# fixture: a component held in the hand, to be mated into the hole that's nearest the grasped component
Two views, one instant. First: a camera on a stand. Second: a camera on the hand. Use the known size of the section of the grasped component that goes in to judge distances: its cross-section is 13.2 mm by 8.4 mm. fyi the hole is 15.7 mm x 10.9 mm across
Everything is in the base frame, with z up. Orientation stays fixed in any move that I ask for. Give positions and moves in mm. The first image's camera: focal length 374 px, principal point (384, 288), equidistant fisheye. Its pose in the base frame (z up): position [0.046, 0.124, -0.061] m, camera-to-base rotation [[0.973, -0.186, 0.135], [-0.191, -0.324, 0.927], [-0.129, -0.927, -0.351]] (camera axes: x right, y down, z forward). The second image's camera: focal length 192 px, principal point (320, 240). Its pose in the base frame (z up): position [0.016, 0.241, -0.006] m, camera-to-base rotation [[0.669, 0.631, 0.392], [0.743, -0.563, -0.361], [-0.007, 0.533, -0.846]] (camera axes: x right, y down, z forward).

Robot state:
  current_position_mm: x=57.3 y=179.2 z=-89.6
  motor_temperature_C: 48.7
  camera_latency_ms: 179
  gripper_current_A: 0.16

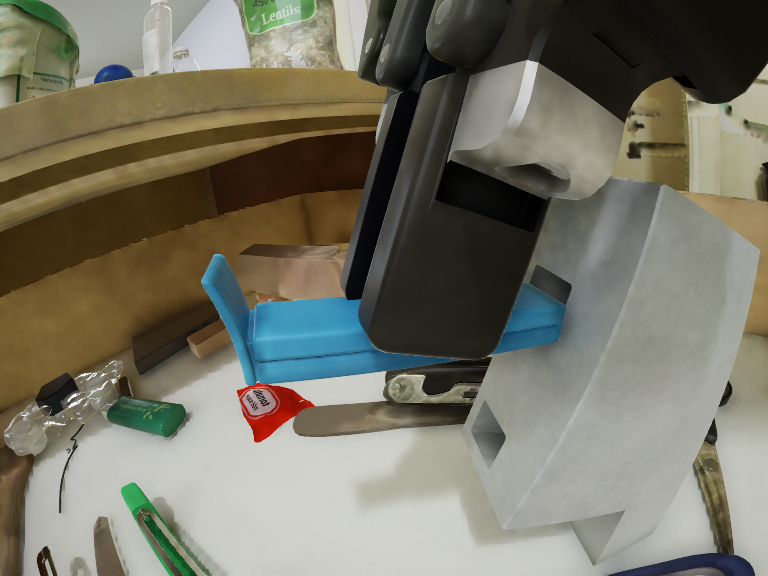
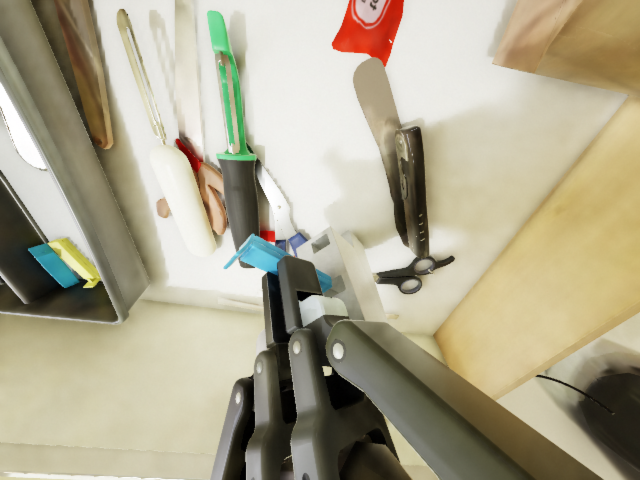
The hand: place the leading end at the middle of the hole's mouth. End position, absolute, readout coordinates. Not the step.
x=60.5 y=183.5 z=-88.8
